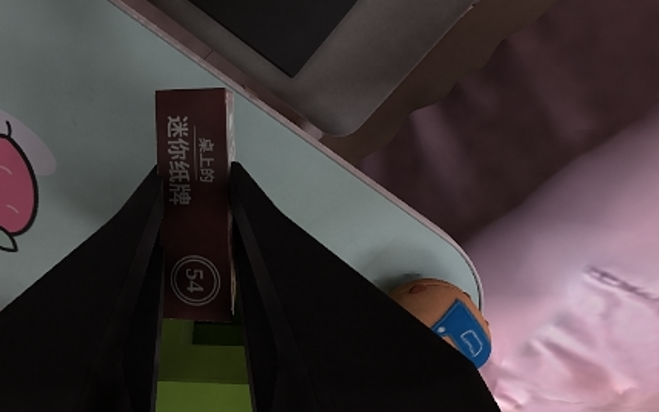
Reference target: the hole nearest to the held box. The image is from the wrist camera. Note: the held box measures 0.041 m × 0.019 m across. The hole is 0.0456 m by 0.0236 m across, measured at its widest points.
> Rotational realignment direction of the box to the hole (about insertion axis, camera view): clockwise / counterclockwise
counterclockwise
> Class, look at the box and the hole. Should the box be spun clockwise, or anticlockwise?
anticlockwise
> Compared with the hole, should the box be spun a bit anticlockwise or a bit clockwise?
anticlockwise
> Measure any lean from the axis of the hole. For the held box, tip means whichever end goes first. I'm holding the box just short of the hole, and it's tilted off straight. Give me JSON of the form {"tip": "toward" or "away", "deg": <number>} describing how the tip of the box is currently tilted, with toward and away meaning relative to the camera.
{"tip": "toward", "deg": 14}
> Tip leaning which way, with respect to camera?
Toward the camera.
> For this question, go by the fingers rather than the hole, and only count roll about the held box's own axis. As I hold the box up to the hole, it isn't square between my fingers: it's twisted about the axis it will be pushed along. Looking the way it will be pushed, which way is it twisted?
Clockwise
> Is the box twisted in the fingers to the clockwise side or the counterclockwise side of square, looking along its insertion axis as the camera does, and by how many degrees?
the clockwise side, 8 degrees
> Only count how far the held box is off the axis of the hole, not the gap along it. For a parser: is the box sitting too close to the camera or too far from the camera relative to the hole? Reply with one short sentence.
It is too close to the camera.
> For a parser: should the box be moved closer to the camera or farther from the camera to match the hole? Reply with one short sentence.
It should be moved farther from the camera.
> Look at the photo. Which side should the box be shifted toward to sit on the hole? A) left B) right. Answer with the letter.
B
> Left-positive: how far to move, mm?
-3.0 mm
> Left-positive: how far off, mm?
3.0 mm
